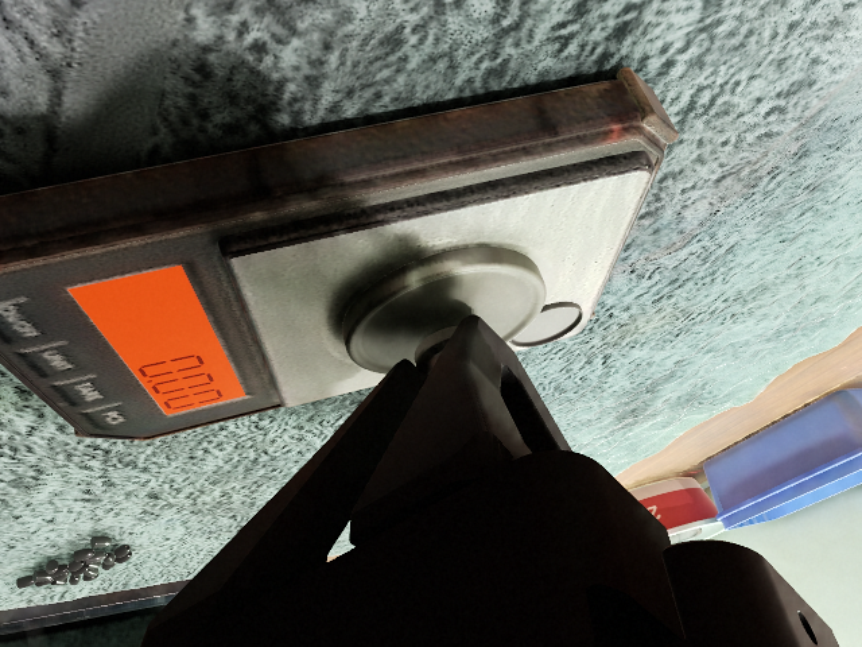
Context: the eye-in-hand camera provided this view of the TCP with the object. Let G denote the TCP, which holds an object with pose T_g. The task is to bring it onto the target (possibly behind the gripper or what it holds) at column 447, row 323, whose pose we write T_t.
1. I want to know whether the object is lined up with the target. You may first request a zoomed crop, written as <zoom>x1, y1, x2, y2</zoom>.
<zoom>230, 120, 590, 480</zoom>
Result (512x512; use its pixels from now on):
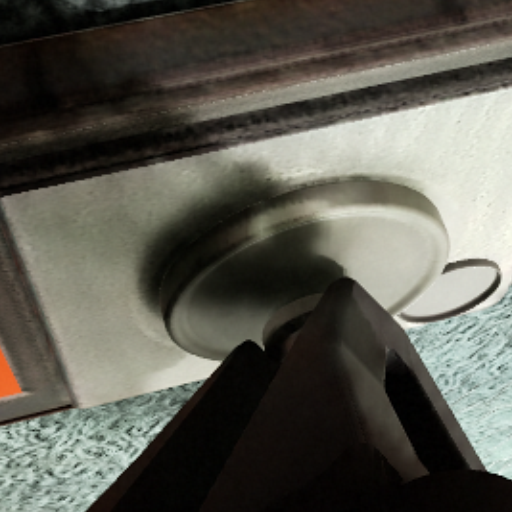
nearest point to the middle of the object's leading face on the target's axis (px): (318, 315)
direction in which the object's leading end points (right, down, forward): [-0.24, -0.78, 0.58]

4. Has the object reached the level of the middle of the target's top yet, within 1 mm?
no

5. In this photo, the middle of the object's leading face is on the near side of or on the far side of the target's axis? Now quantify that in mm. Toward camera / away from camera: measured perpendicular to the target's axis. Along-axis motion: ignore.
far side, 2.6 mm

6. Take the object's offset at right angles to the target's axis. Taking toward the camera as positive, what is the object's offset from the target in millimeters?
-2.6 mm

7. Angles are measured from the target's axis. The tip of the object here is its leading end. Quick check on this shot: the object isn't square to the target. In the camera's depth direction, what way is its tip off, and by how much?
Away from the camera, 8.2°
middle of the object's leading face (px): (314, 324)
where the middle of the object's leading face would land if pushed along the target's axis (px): (305, 299)
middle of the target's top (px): (309, 289)
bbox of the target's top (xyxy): [164, 202, 449, 360]
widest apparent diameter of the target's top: 298 px
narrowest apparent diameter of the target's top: 133 px

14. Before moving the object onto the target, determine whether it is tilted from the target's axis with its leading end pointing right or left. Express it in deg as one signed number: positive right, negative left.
0.8

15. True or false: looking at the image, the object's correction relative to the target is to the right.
True

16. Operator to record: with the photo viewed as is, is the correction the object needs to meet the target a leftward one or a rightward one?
Rightward
